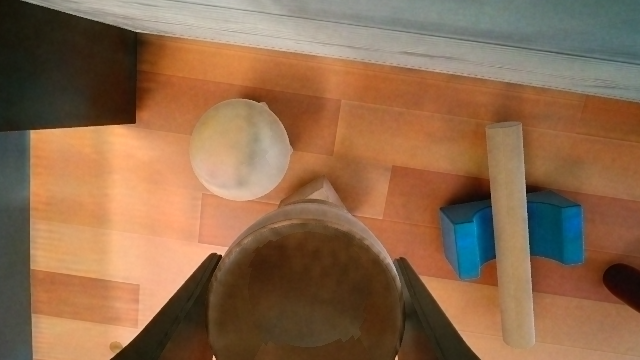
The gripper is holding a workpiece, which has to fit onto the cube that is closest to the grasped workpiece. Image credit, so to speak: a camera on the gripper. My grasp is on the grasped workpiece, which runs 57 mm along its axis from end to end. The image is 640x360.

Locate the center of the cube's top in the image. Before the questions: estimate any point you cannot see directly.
(313, 228)

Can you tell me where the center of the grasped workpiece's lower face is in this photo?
(311, 253)

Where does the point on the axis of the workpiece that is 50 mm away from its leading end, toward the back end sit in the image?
(306, 305)

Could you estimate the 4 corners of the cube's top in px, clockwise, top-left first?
(272, 217), (323, 187), (355, 239), (304, 267)

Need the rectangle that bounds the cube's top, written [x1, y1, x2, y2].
[272, 187, 355, 267]

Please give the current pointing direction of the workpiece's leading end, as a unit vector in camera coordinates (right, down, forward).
[0.00, -0.09, 1.00]

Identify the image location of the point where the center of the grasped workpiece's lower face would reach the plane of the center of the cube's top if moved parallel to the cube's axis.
(315, 217)

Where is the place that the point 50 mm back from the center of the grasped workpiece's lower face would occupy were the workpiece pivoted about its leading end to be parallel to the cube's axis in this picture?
(301, 331)

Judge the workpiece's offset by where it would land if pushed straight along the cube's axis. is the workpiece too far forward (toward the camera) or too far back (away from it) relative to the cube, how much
too far forward, 5.4 mm

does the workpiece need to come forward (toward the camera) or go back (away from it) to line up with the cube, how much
back, 5.4 mm

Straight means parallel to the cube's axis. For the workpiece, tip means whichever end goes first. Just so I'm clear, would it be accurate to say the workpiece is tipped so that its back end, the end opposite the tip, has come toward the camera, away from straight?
Yes

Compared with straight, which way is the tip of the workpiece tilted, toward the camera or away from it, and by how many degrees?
Away from the camera, 8°
